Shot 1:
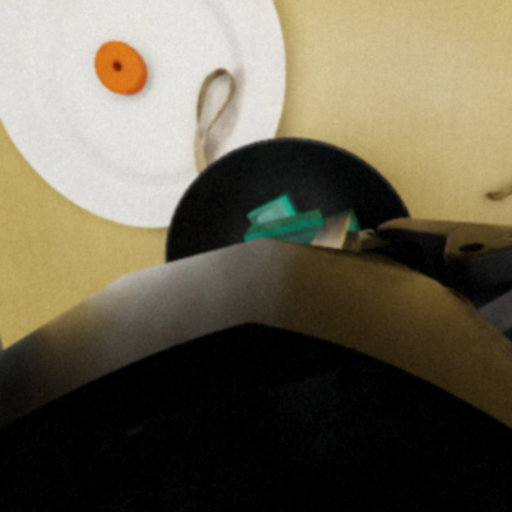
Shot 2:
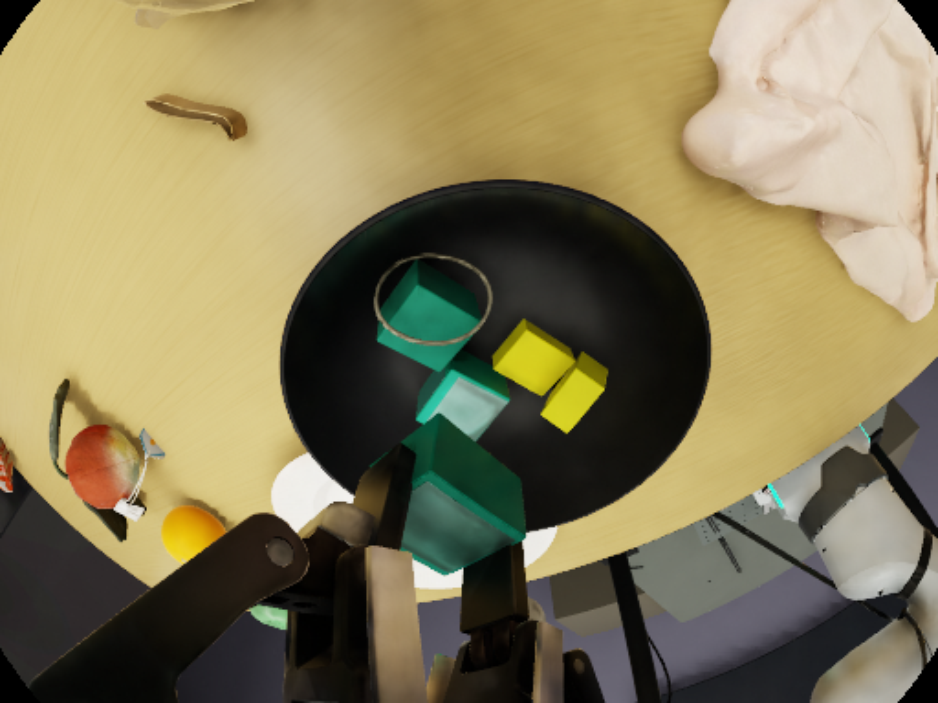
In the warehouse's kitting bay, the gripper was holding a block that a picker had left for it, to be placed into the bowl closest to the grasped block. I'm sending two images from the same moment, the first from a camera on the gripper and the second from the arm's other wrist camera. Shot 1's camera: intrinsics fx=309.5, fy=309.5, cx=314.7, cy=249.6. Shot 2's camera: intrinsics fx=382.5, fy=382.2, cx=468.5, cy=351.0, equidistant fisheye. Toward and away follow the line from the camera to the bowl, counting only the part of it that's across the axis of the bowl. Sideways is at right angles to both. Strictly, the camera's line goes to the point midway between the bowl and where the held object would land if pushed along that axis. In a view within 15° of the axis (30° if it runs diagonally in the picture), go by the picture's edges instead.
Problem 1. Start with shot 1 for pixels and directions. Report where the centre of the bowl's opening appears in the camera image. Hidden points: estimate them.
(290,272)
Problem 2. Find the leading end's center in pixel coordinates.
(292,246)
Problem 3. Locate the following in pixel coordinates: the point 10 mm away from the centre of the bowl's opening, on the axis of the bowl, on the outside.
(288,277)
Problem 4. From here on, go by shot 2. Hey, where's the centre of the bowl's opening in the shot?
(502,421)
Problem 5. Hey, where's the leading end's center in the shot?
(444,473)
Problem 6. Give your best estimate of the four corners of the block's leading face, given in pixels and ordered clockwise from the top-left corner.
(369,464), (439,410), (521,478), (449,520)
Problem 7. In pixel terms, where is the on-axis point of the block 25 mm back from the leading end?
(439,529)
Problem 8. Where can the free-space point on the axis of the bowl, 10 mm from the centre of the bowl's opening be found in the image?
(504,440)
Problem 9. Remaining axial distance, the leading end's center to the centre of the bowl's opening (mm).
18.6 mm
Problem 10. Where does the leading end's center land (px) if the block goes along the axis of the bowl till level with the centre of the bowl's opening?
(447,436)
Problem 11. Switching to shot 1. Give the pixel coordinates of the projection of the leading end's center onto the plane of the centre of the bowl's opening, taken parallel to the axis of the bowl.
(295,240)
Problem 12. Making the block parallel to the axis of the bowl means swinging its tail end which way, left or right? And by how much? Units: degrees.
left, 6°
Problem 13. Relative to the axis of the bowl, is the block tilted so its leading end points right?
no
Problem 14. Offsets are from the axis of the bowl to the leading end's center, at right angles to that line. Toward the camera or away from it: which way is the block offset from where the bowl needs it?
Toward
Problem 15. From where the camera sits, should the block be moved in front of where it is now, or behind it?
behind
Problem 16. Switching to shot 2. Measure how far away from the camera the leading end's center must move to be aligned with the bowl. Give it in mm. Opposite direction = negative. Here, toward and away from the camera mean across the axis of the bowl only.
-7.5
